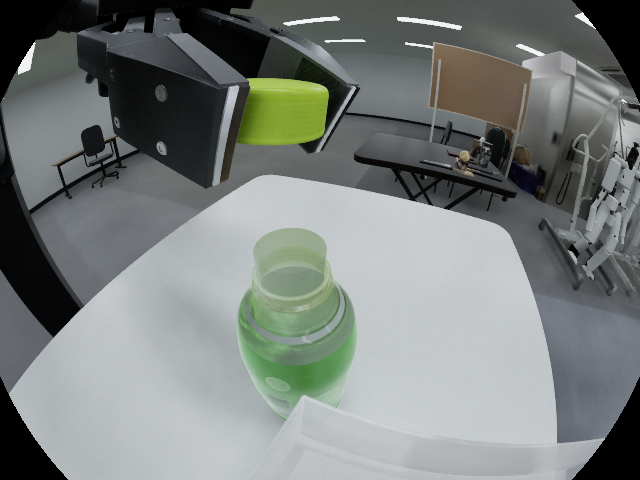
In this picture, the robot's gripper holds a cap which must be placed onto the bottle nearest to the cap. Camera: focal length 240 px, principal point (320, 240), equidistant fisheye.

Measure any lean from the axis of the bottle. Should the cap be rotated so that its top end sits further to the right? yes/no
no

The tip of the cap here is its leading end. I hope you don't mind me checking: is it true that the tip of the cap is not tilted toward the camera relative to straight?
Yes

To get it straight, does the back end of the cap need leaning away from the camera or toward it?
Away from the camera

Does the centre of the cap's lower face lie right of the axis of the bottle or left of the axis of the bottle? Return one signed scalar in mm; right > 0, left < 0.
-4.1

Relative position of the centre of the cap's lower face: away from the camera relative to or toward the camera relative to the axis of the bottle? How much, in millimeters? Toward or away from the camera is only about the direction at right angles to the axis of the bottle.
0.7 mm away

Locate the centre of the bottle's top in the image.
(289, 247)

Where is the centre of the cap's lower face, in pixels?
(268, 126)

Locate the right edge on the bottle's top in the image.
(326, 244)

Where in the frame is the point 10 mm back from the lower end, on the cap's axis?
(270, 90)

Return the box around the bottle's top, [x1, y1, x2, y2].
[253, 227, 326, 273]

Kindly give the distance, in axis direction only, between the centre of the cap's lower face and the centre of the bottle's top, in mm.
40.8

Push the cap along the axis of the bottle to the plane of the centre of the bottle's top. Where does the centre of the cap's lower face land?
(277, 247)

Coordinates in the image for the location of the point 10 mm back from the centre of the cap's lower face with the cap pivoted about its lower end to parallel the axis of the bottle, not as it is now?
(267, 90)

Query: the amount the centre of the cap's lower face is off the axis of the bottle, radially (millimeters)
4.1
